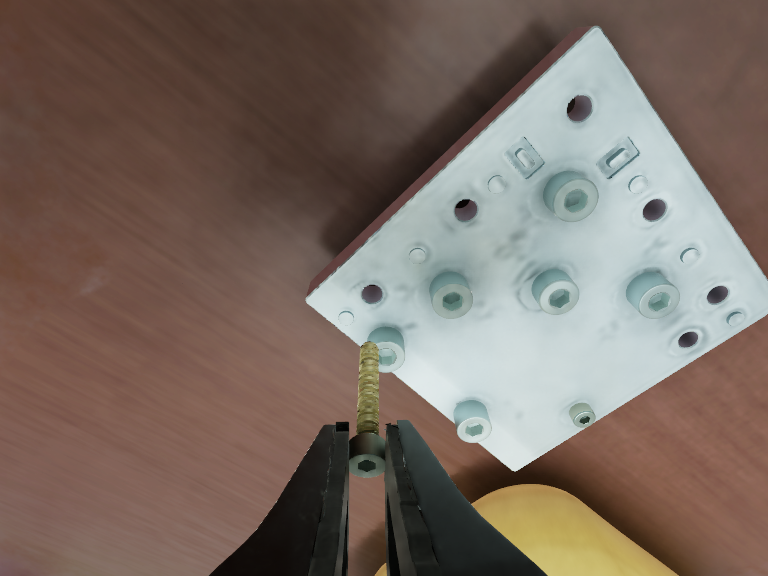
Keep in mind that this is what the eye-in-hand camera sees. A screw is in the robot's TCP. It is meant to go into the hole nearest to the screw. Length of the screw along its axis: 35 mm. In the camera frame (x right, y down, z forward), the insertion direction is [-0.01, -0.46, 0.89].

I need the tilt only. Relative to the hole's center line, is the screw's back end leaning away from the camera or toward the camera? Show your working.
If it were straight, the screw would be seen about 35° from end-on
It's seen about 43° from end-on
Its back end leans 43 - 35 = 8° away from the camera, so its leading end points toward the camera
Answer: Away
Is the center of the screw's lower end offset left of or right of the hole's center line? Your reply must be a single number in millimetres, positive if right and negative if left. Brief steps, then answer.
Leading end at (369, 346), hole at (372, 294)
Gap along the axis ≈ 29.0 mm
Pushed straight in, it lands at (370, 293)
Its miss has a component of 1.4 px left
Scale that way ≈ 3.15 px/mm
Offset = 1.4 / 3.15 = 0.4 mm
Answer: -0.4
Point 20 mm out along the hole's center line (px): (371, 328)
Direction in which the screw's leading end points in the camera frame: [-0.01, -0.58, 0.81]
